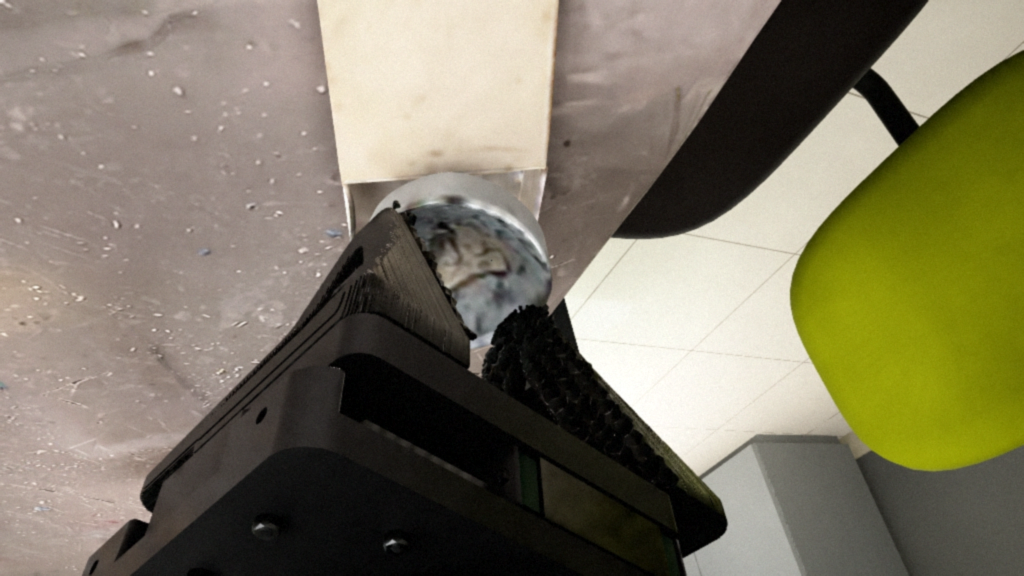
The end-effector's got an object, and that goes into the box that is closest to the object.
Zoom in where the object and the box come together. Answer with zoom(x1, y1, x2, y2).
zoom(310, 0, 660, 350)
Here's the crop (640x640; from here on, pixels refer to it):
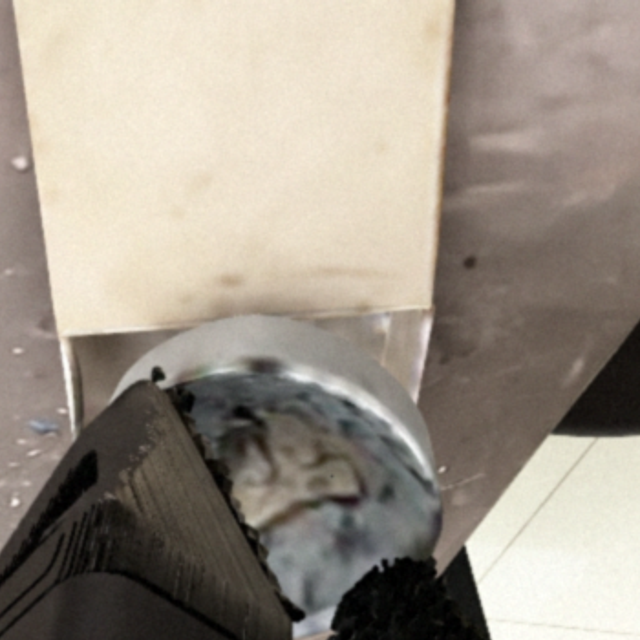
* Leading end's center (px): (275,451)
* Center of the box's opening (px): (246,438)
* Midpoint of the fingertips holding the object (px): (258,500)
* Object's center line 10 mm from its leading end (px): (268,499)
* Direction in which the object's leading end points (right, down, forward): [0.04, -0.71, 0.71]
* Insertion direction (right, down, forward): [-0.18, -0.81, 0.56]
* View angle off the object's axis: 42°
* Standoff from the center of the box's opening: 10.2 mm
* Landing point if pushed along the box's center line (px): (265,398)
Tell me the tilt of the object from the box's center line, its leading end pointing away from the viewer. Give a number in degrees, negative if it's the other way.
11
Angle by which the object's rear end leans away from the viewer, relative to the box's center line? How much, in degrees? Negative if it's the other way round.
-11
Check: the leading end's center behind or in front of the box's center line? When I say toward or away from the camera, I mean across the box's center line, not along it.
In front
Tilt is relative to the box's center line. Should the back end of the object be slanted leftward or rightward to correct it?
It should be slanted rightward.
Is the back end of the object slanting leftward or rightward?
It slants leftward.
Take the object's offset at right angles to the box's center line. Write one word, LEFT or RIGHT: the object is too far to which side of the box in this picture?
RIGHT
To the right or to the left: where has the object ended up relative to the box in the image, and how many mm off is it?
To the right, 3.8 mm
